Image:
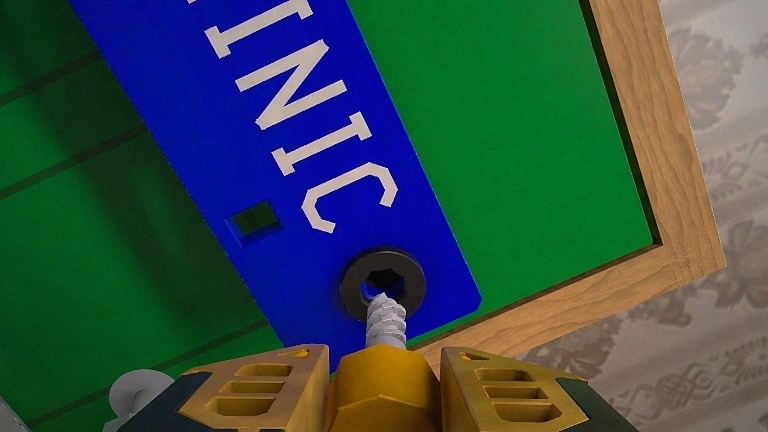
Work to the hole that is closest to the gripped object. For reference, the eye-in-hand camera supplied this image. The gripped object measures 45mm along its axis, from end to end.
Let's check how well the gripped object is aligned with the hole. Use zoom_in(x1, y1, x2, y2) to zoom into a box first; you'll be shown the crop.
zoom_in(280, 220, 470, 410)
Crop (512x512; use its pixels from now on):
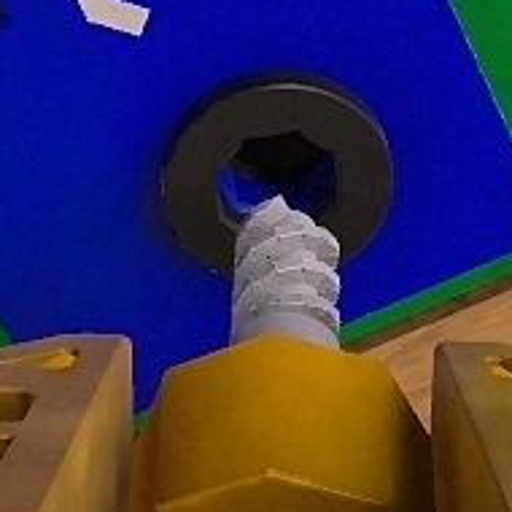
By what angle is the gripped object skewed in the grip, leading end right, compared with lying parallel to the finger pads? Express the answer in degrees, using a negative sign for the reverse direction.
0
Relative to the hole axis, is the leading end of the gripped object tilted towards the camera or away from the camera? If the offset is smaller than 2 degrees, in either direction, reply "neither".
towards
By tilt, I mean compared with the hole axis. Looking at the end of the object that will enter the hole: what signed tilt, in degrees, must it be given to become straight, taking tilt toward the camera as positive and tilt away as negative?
-6°
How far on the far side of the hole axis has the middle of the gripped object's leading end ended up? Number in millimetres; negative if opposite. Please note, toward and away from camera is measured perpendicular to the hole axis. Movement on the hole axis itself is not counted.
-1
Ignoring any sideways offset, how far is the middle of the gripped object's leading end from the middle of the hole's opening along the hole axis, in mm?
10 mm
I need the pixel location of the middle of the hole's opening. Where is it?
[279, 188]
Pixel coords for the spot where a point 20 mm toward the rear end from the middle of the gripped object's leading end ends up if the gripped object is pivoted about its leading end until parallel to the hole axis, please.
[311, 349]
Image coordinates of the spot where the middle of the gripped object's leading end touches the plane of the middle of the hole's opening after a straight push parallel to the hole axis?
[277, 181]
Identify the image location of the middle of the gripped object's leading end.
[287, 231]
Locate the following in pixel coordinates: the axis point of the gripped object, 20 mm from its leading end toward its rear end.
[283, 373]
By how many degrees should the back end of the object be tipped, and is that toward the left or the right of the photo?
8°, toward the right.
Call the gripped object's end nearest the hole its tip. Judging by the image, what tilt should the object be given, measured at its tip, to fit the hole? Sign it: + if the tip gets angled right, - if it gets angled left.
-8°
